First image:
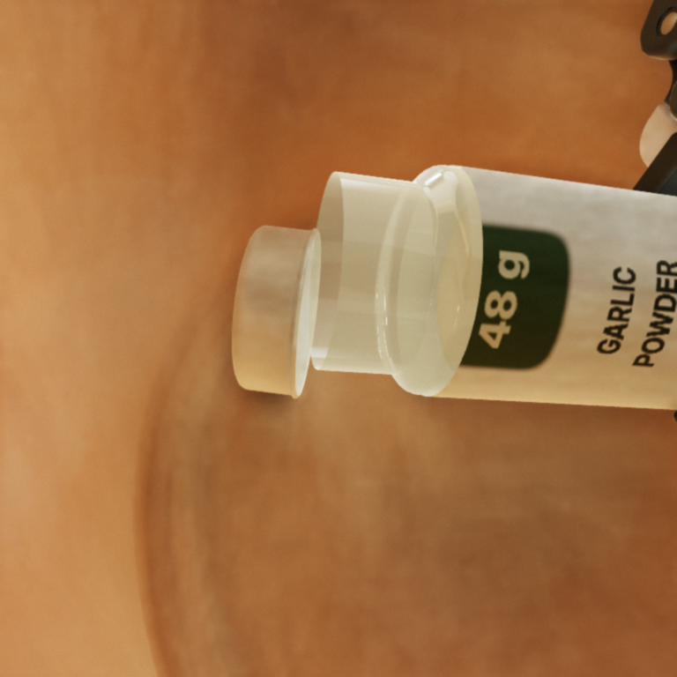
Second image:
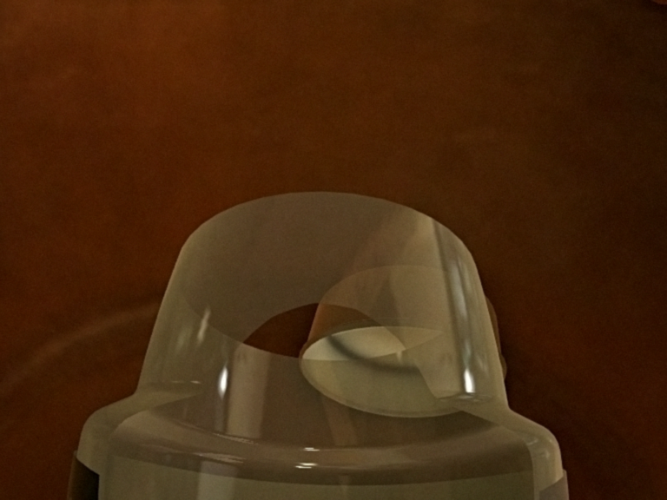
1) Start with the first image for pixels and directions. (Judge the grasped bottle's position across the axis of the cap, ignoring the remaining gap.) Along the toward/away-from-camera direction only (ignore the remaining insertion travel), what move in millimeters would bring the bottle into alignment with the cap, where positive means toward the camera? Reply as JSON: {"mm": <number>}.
{"mm": -28}
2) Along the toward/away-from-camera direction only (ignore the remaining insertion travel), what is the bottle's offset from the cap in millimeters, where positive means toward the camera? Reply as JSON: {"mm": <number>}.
{"mm": 28}
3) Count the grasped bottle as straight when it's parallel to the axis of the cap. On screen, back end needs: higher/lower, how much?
Lower, 1.9°
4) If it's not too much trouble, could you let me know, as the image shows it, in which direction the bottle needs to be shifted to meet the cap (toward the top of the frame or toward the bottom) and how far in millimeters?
Toward the bottom of the frame, 9 mm
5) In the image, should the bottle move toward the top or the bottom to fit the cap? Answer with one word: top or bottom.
bottom
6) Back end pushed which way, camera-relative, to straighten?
Toward the camera.
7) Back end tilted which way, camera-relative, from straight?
Away from the camera.
